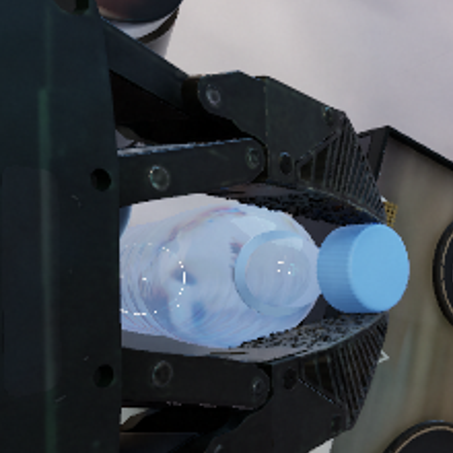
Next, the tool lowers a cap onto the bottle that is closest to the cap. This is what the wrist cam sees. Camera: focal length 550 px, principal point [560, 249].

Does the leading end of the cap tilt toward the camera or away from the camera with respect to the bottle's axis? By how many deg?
toward, 15°

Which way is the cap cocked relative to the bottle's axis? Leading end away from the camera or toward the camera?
toward

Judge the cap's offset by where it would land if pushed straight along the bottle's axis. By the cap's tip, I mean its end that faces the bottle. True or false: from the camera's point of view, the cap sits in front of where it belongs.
False

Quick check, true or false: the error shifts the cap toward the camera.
False
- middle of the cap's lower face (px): [350, 269]
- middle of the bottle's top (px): [294, 272]
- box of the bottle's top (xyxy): [258, 237, 327, 307]
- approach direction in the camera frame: [-0.79, 0.05, 0.61]
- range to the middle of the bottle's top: 22.0 cm
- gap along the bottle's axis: 21.6 mm
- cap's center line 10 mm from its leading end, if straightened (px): [367, 268]
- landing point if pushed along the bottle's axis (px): [318, 270]
